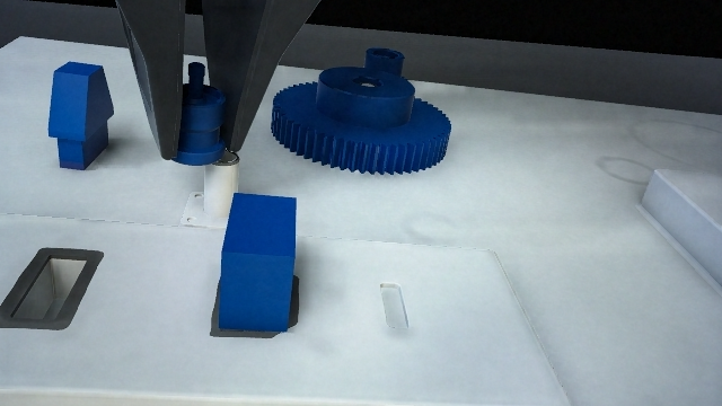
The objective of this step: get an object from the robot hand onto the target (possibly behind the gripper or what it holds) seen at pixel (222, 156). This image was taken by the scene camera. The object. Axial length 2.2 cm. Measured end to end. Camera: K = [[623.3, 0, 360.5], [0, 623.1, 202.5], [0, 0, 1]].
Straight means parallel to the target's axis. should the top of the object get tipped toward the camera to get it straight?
no

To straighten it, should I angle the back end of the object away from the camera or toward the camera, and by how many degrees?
Away from the camera, 4 degrees

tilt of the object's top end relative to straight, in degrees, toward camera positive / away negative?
+4°

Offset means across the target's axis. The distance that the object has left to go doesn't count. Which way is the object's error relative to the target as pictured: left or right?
Left
